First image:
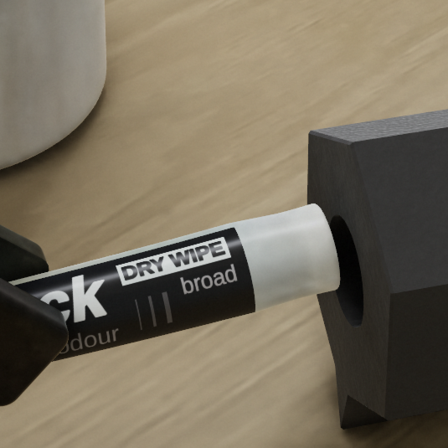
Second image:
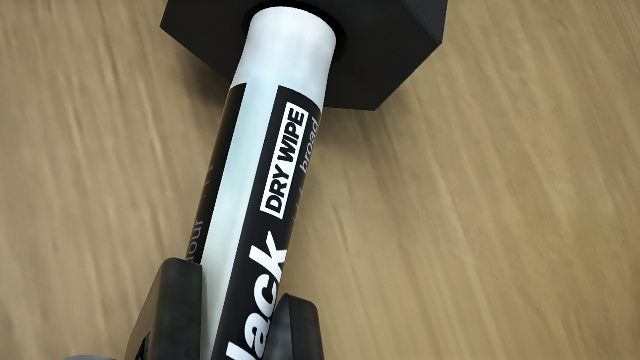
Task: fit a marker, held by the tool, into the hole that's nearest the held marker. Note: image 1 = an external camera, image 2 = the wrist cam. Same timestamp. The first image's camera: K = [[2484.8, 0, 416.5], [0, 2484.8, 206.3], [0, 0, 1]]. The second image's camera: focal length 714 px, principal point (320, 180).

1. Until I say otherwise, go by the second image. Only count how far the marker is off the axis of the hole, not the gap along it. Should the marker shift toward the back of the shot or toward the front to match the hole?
Toward the back
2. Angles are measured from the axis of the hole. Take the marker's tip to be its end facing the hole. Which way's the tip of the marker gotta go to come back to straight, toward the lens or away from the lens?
Away
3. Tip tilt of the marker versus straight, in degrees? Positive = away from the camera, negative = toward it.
-5°
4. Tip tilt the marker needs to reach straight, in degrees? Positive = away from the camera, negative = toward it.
+5°
